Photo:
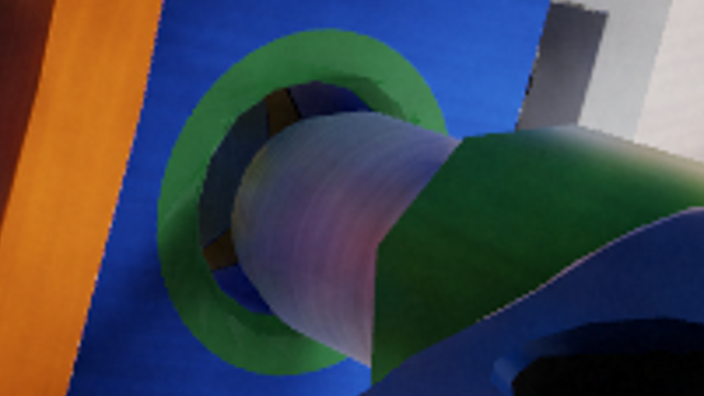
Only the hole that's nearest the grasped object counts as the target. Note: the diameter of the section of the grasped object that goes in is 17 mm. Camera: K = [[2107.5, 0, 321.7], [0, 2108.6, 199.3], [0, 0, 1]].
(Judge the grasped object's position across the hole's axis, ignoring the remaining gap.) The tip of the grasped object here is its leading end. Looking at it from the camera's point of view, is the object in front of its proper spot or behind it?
front

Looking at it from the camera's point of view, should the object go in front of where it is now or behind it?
behind

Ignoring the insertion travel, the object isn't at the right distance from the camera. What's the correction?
Move it farther from the camera.
